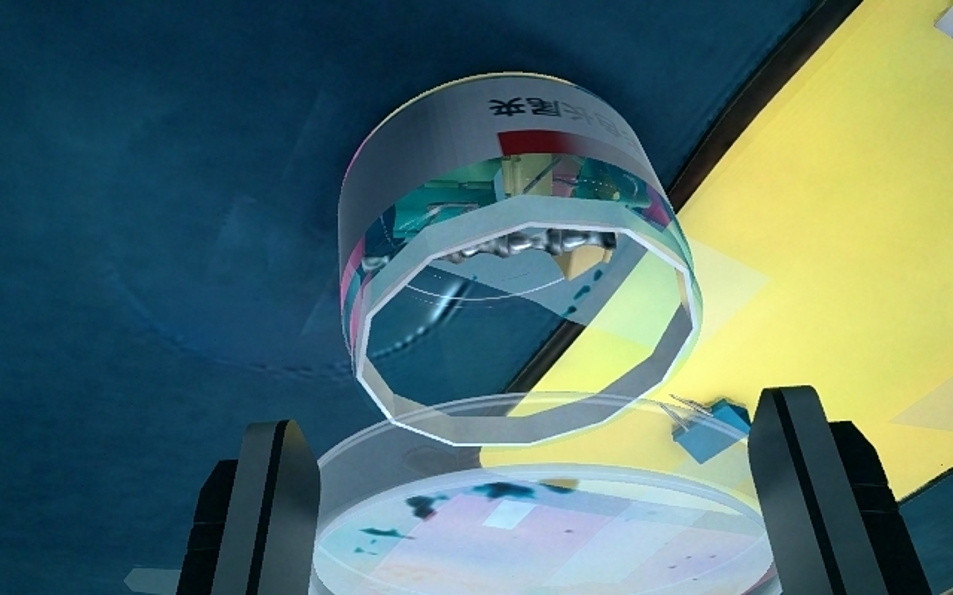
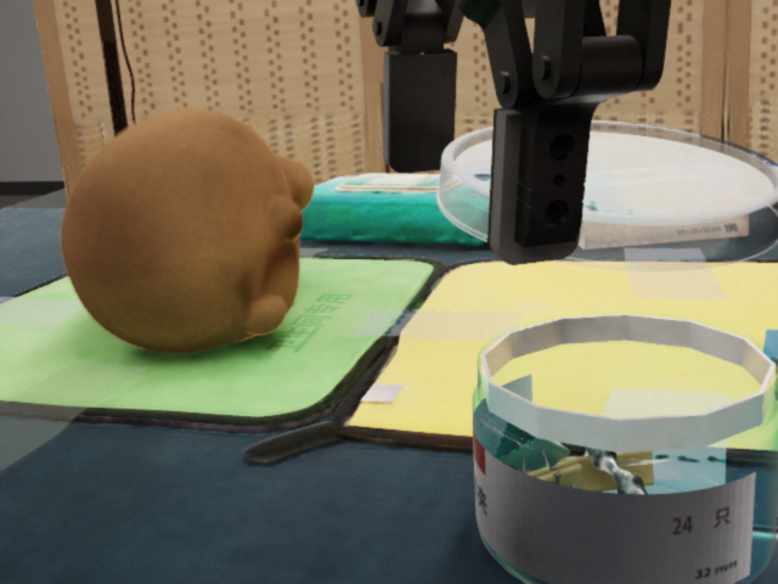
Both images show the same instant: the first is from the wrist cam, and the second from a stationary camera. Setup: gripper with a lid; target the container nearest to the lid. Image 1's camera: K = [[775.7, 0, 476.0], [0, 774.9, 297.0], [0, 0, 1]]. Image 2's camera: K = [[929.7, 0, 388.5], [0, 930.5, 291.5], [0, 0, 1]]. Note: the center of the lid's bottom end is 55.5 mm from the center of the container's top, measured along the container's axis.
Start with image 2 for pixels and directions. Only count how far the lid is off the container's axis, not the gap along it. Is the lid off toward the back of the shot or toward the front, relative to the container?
Toward the front

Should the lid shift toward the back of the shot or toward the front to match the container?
Toward the back

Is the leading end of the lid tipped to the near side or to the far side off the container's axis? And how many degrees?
Far side, 6°

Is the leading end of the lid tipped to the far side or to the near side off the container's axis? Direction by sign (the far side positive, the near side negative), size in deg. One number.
+6

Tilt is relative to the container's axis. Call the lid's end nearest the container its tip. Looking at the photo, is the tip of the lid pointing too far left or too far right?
It's pointing too far left.

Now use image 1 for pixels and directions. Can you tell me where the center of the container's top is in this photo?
(530, 351)

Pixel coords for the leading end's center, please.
(538, 523)

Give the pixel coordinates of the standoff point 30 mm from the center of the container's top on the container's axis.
(553, 444)

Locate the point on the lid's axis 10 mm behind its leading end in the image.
(540, 568)

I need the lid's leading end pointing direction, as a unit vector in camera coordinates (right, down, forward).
[0.00, -0.76, 0.65]

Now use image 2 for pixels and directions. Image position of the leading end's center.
(605, 204)

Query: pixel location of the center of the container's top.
(621, 359)

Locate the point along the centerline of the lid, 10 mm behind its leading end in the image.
(609, 173)

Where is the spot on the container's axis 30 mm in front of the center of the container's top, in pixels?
(622, 273)

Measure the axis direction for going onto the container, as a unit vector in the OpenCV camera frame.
[0.06, 0.95, 0.29]

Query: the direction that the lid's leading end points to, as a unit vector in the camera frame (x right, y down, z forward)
[-0.02, 0.91, 0.41]

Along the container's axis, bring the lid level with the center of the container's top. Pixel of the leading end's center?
(604, 373)

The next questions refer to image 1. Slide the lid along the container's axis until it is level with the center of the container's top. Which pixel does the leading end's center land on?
(496, 330)
